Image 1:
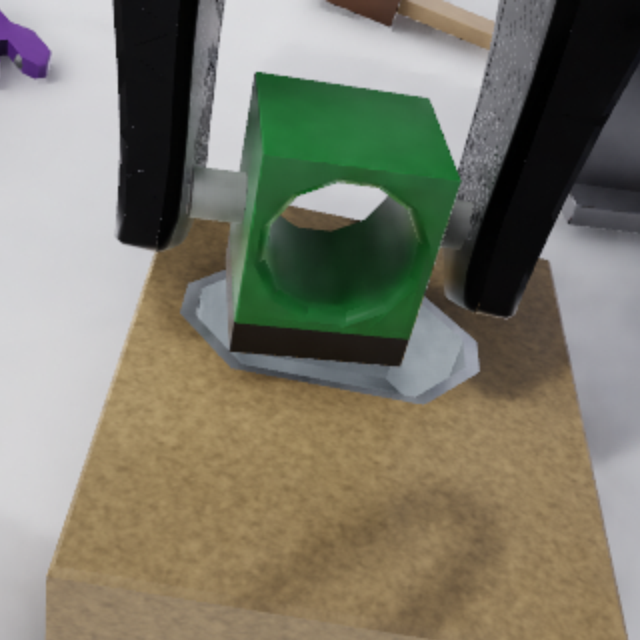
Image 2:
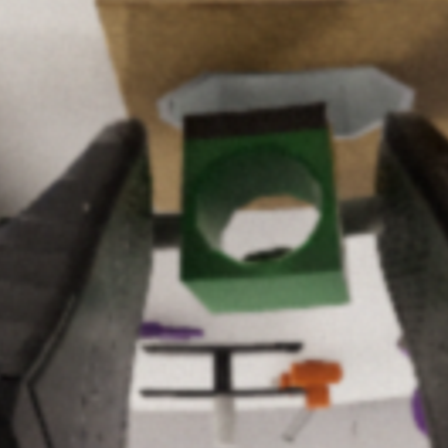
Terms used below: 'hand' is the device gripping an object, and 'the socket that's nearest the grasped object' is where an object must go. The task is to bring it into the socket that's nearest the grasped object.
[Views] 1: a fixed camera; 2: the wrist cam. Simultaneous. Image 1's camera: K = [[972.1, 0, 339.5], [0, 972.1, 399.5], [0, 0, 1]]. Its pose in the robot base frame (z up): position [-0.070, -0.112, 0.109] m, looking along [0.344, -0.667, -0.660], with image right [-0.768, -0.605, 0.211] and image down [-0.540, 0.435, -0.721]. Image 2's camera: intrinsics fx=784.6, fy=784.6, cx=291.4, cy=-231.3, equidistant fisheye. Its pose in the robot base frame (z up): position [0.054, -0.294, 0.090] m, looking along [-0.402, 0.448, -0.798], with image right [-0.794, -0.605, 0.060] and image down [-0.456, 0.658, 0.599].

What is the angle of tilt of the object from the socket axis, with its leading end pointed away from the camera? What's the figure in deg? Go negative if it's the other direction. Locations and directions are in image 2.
1
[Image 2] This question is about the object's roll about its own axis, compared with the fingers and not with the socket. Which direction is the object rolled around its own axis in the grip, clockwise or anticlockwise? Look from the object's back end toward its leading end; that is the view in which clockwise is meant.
Anticlockwise
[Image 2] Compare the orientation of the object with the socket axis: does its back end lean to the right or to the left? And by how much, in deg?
0 degrees
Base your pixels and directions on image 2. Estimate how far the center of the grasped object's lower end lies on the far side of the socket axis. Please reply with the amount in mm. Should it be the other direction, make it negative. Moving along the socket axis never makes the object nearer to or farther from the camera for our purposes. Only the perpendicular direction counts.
2.3
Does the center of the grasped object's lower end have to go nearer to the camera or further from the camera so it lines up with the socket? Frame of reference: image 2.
Nearer
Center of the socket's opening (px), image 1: (333, 327)
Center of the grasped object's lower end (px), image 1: (309, 312)
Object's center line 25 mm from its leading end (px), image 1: (349, 142)
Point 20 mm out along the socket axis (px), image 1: (366, 203)
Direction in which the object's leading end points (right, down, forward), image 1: [-0.21, 0.73, 0.65]
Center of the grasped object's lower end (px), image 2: (263, 136)
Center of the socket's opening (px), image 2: (286, 108)
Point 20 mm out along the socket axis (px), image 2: (294, 222)
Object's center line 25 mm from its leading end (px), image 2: (270, 280)
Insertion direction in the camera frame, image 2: [-0.06, -0.60, 0.80]
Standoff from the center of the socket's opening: 3.6 mm
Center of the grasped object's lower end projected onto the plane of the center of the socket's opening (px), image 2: (262, 116)
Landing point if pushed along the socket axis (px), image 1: (304, 333)
